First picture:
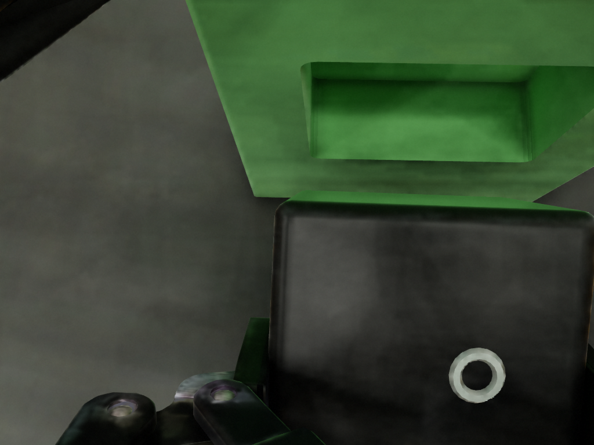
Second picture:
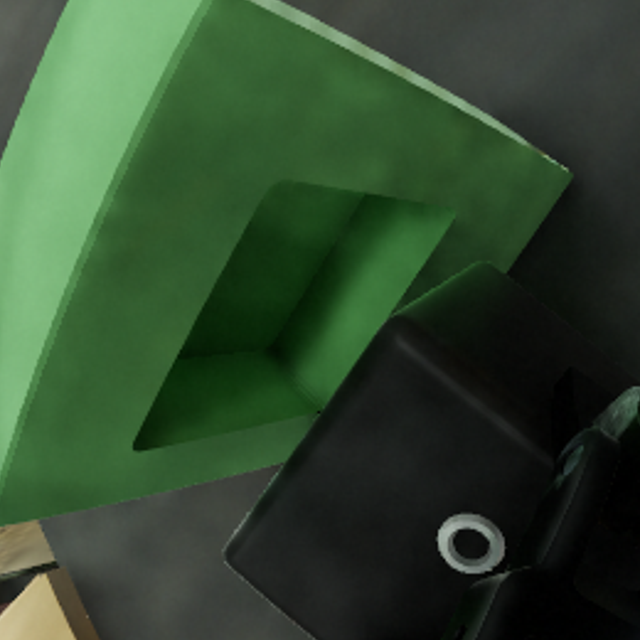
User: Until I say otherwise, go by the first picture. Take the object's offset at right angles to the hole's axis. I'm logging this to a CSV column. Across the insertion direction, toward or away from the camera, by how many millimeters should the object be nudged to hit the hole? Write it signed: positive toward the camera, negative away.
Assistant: 3.7
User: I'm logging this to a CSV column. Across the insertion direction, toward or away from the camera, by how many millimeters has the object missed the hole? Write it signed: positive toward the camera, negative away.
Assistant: -3.7
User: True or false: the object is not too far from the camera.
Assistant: False
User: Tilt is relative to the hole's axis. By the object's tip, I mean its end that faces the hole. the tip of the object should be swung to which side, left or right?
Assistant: left
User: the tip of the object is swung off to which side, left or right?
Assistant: right
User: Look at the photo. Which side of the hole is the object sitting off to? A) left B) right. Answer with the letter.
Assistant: A
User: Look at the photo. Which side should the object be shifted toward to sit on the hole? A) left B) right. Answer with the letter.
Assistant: B
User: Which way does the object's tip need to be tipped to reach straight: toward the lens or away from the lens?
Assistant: Away from the lens, by 16°.
